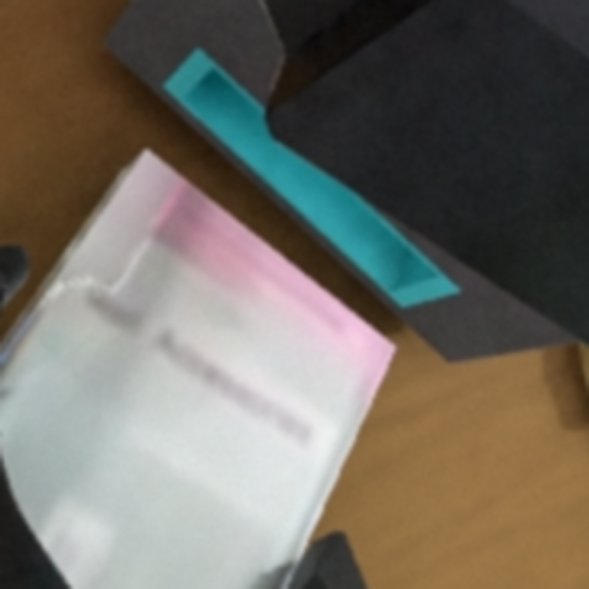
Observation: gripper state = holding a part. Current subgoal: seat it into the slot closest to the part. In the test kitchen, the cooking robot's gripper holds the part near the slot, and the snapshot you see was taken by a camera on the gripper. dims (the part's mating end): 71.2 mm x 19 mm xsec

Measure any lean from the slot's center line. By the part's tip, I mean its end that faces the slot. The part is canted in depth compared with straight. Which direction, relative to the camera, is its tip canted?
Toward the camera
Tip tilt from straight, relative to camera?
5° toward the camera.
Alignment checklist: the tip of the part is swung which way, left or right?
left
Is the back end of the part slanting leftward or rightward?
It slants rightward.
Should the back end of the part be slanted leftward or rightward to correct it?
It should be slanted leftward.
